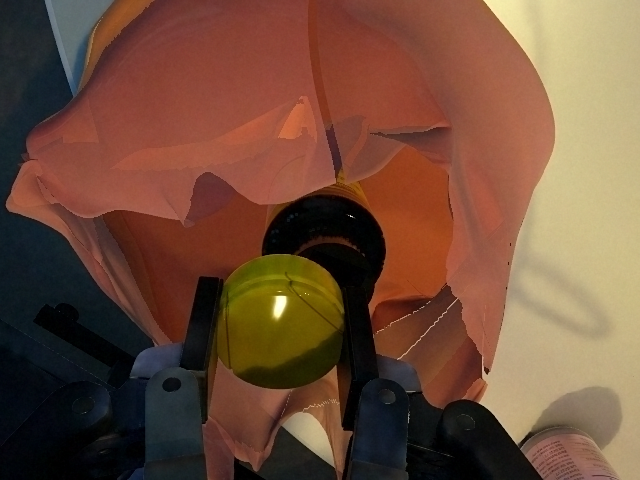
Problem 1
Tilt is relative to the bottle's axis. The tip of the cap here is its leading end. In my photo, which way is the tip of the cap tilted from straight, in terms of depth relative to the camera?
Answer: Toward the camera

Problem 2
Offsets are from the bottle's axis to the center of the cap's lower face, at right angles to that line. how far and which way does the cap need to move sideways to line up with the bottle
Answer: 16.3 mm right

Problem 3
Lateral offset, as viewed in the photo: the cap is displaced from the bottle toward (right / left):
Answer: Left

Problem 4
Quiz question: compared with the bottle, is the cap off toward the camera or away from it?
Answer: Toward it

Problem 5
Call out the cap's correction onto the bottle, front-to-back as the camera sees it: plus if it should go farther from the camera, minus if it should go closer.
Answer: +1.6 mm

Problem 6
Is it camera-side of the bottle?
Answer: Yes.
